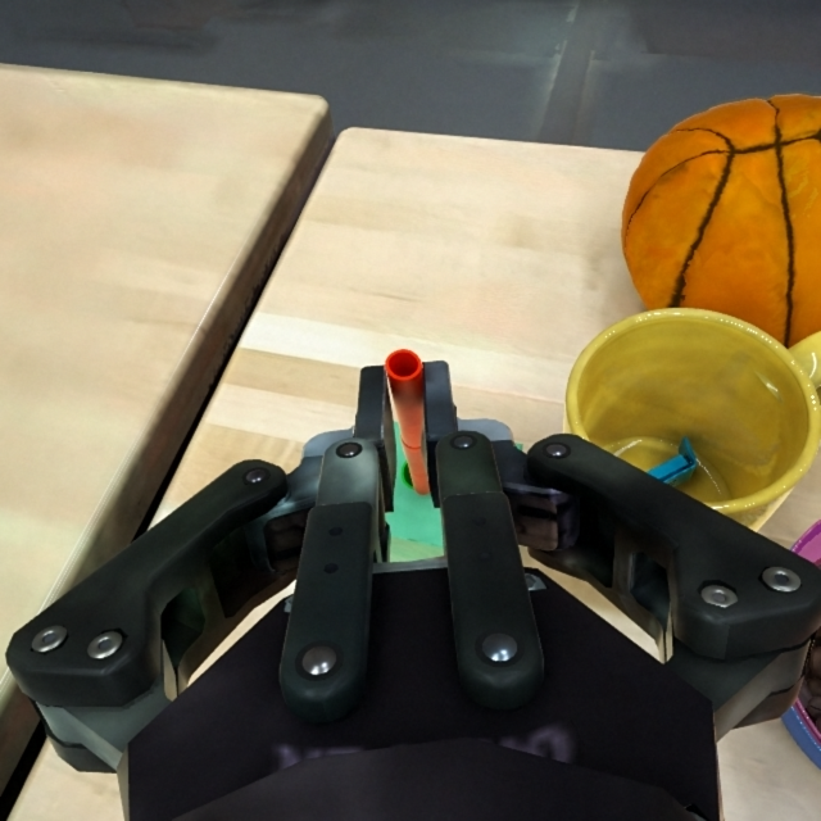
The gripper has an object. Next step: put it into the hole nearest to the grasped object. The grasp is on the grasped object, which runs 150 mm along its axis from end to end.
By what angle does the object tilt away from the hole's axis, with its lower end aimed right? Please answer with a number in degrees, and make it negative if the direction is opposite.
-0.6
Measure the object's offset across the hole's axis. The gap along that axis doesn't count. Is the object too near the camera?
Yes
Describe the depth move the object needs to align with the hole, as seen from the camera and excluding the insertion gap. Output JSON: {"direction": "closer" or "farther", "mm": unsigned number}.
{"direction": "farther", "mm": 7.4}
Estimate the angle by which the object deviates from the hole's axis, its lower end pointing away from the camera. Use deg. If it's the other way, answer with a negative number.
15.4
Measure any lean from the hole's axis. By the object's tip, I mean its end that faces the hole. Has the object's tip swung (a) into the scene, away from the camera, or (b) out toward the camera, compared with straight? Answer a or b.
a
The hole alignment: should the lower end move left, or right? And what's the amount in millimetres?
Left, 0.3 mm
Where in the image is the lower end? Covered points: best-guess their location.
x=423, y=483
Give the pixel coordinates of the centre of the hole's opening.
x=420, y=471
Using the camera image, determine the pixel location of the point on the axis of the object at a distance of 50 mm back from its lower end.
x=419, y=457
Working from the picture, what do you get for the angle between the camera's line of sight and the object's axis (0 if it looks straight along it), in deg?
11.3°
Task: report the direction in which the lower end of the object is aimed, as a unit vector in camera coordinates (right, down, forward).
[0.05, 0.29, 0.96]
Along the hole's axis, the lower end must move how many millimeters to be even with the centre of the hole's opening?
2.4 mm
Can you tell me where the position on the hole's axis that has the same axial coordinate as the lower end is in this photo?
x=419, y=469
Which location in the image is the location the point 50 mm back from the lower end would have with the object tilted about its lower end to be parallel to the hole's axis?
x=410, y=426
